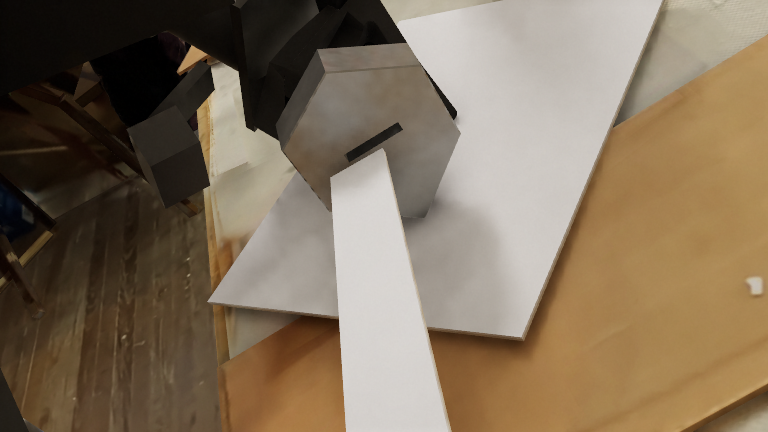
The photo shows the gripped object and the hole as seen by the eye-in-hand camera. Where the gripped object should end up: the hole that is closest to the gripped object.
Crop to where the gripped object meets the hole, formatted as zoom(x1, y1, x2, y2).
zoom(260, 120, 480, 340)
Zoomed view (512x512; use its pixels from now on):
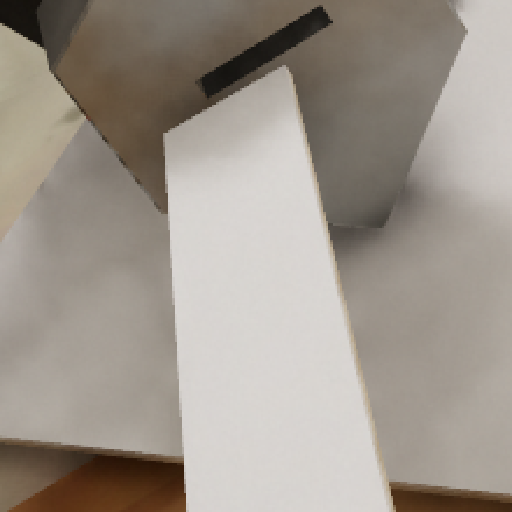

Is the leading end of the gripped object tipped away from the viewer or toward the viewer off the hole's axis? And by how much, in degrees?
Away, 11°

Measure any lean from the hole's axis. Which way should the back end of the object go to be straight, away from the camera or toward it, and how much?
Away from the camera, 11 degrees.

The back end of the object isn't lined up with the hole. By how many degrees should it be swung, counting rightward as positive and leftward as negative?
+4°

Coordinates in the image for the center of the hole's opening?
(263, 52)

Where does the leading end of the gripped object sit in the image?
(227, 105)

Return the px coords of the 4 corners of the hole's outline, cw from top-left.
(194, 81), (321, 4), (333, 22), (207, 99)

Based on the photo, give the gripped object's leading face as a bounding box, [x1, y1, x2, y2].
[163, 64, 291, 144]

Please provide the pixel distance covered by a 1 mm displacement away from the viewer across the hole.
4.9

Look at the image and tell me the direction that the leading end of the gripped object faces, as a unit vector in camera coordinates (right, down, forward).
[-0.09, -0.44, 0.90]

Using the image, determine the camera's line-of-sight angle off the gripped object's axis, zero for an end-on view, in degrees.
22°

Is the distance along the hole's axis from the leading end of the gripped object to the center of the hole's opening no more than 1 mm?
No

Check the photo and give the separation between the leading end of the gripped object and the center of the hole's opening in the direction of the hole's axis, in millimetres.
13 mm

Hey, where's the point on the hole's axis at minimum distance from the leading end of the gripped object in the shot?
(279, 90)

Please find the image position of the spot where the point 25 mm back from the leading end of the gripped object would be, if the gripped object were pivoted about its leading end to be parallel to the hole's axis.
(257, 186)

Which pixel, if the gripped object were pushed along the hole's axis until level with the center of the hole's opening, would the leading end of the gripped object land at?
(213, 66)

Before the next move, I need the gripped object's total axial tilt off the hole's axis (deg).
12°
